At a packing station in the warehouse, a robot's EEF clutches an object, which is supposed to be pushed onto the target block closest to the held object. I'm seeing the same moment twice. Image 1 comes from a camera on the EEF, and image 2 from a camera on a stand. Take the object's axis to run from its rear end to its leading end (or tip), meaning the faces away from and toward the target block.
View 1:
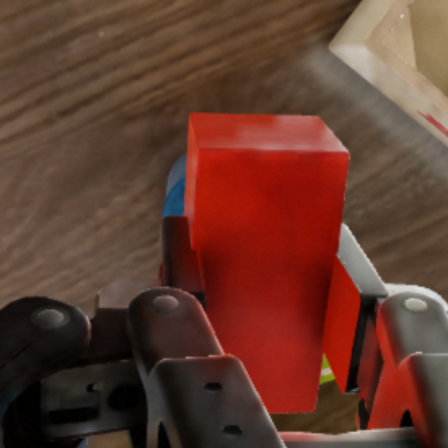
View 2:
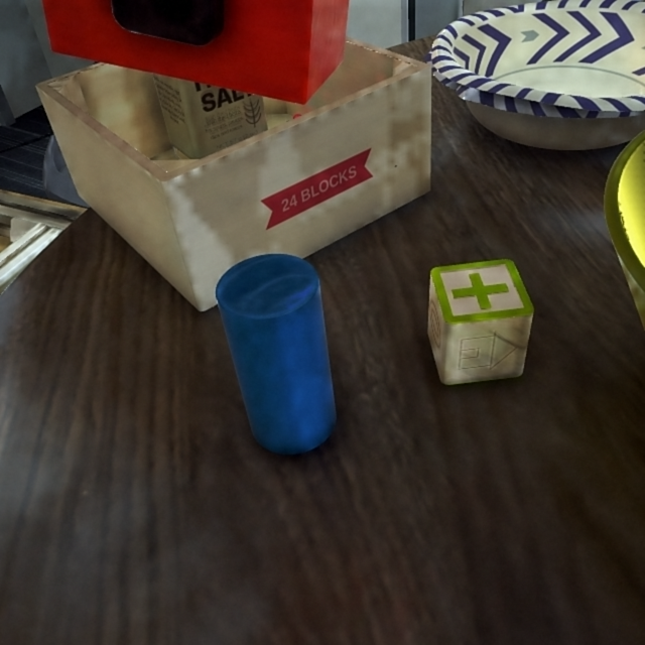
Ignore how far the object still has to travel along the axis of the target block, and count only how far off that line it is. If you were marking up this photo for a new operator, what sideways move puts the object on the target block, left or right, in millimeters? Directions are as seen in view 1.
Left, 6.6 mm

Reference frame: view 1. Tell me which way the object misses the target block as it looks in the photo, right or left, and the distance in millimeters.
Right, 6.6 millimeters

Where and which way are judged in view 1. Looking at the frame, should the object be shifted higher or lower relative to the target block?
Lower

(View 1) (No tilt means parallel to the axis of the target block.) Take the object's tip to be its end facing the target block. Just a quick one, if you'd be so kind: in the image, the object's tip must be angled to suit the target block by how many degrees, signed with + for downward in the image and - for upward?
+9.5°

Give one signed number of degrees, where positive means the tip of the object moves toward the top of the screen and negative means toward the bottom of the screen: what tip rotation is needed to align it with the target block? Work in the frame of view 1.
-9.5

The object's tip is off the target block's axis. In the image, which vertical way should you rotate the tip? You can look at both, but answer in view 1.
Down

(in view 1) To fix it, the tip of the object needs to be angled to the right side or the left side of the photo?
It needs to be angled to the right side.

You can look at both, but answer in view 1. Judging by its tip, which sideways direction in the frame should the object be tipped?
Right

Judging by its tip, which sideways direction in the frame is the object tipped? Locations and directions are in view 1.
Left
